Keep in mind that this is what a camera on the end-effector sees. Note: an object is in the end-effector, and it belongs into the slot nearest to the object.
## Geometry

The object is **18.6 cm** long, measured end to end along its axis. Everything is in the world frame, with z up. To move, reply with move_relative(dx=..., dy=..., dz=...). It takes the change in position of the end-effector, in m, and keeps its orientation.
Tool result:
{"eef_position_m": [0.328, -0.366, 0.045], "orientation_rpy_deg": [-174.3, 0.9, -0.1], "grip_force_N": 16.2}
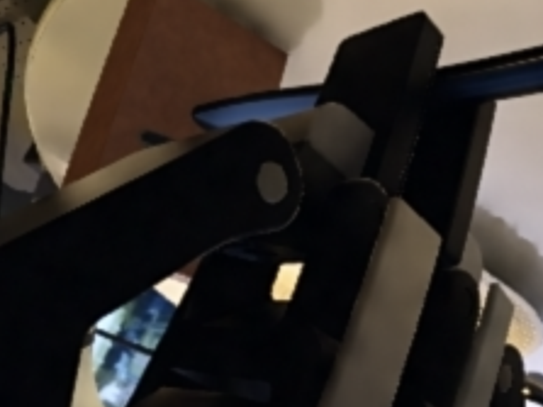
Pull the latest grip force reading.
16.2 N

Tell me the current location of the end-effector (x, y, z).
[0.328, -0.366, 0.045]
